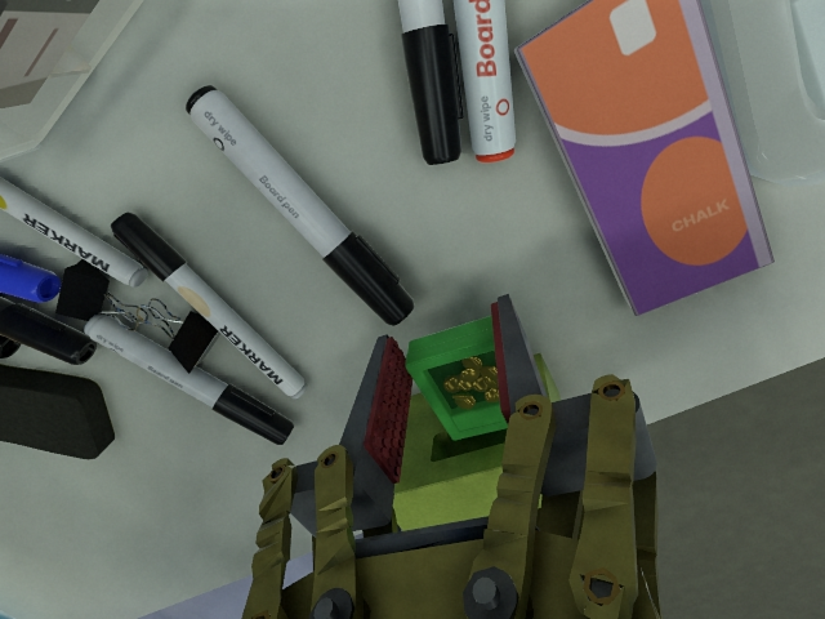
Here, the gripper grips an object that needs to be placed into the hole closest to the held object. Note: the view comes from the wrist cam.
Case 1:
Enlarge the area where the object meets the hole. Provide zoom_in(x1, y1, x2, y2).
zoom_in(380, 290, 630, 540)
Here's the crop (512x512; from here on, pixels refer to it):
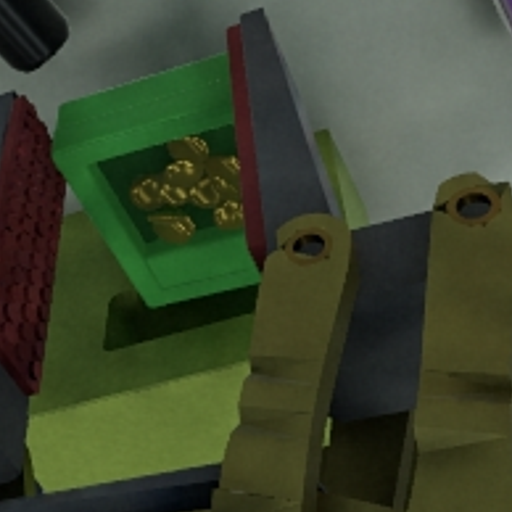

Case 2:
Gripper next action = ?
Swing the object's rear end 9° away from the viewer, pivoting on its leading end. Shift the object 13.5 mm to the left. Then slide it straight in.

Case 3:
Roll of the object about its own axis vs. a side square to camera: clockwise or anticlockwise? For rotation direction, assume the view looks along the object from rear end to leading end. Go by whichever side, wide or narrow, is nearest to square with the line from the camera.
clockwise

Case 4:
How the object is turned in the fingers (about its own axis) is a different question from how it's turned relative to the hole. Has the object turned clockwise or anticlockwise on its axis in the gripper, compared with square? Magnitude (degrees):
0°
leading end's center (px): [234, 262]
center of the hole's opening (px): [189, 300]
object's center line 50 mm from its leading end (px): [153, 113]
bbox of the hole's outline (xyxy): [102, 246, 281, 353]
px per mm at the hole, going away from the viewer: 2.9
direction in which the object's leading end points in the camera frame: [0.43, 0.74, 0.52]
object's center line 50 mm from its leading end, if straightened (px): [140, 95]
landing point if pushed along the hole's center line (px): [238, 269]
